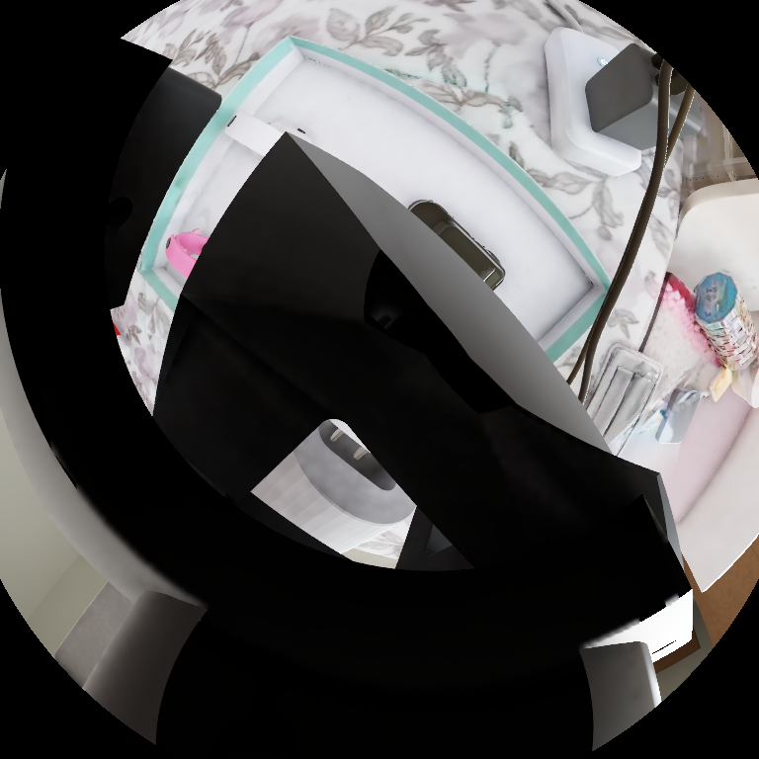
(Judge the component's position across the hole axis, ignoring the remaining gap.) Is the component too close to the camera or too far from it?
Too close
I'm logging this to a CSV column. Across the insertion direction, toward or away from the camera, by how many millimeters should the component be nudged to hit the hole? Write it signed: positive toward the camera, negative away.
-14.8
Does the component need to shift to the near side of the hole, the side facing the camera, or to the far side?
far
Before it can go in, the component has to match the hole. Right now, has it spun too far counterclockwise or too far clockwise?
counterclockwise
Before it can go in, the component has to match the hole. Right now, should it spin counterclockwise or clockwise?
clockwise
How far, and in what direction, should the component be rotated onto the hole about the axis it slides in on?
2.4 degrees clockwise
